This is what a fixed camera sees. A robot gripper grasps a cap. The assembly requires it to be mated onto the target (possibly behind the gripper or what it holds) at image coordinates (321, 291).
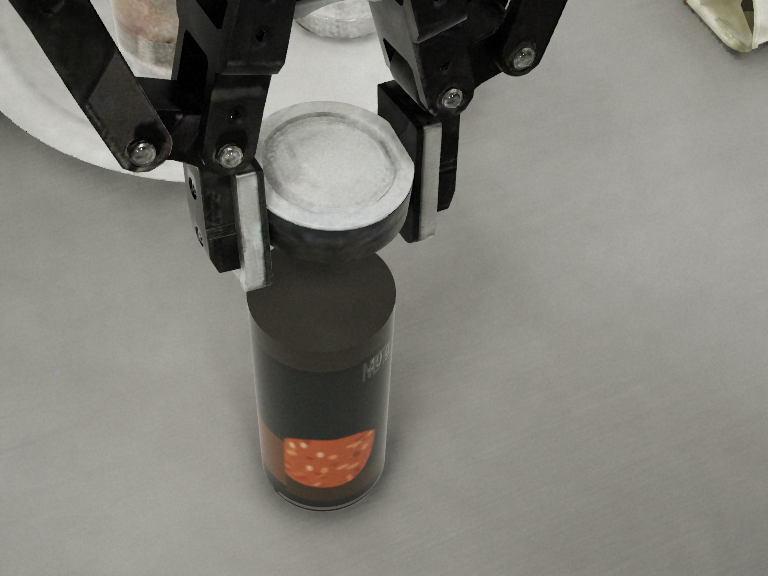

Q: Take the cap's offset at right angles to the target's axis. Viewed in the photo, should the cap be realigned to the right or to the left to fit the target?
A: Left
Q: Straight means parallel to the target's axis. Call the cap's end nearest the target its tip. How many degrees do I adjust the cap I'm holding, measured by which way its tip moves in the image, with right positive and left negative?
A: 4.1°
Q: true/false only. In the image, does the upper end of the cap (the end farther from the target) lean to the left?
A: false
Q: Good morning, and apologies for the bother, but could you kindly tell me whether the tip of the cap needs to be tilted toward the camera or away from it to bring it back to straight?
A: Toward
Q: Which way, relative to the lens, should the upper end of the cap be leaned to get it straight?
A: Away from the lens
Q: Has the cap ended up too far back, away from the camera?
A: No
